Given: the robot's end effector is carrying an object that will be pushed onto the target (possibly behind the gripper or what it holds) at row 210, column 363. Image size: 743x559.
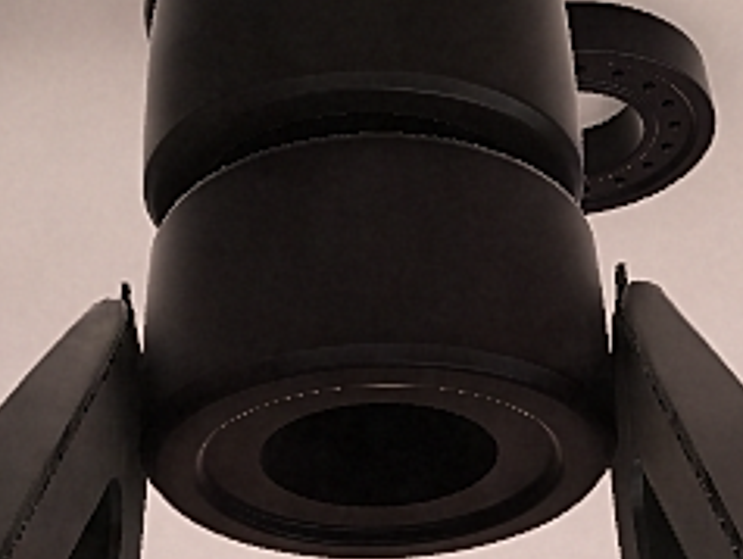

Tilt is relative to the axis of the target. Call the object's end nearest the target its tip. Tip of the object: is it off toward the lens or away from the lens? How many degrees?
Away from the lens, 1.8°

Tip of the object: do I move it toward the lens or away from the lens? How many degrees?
Toward the lens, 1.8°

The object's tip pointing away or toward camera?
away

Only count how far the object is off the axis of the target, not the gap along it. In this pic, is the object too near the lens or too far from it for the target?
Too far

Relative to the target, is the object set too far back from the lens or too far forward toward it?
Too far back from the lens, 4 mm.

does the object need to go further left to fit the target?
yes

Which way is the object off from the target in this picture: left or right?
right
